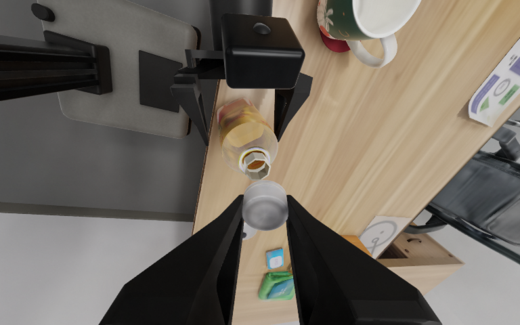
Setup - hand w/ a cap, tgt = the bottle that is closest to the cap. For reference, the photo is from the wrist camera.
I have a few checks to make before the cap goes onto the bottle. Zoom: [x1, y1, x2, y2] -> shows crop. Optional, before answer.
[210, 130, 310, 230]
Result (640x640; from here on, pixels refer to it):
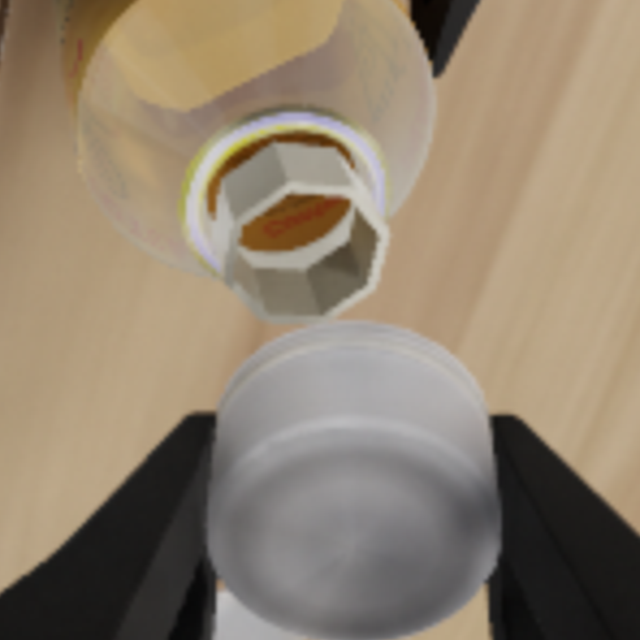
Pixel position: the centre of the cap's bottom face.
(351, 437)
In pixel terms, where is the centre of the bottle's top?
(306, 256)
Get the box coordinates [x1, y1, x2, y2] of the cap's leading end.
[213, 321, 490, 540]
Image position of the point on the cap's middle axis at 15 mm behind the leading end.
(353, 538)
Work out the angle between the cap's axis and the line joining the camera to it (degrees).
39°
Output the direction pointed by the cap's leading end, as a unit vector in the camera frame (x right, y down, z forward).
[0.02, -0.46, 0.89]
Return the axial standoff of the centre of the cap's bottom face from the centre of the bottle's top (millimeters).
37.3 mm
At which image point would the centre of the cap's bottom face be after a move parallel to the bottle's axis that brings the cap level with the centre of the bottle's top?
(290, 256)
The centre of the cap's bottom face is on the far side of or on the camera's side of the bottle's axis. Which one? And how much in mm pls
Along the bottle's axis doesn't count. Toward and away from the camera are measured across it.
Camera's side, 1.0 mm
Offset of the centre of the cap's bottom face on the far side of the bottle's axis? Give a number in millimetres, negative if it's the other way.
-1.0
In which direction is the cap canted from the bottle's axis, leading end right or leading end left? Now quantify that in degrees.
Right, 11°
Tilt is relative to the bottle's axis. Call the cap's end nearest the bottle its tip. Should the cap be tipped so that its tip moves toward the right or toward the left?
Its tip should move toward the left.
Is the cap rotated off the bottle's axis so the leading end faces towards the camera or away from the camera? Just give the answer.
Away
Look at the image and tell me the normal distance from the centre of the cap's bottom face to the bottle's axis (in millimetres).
2.3 mm
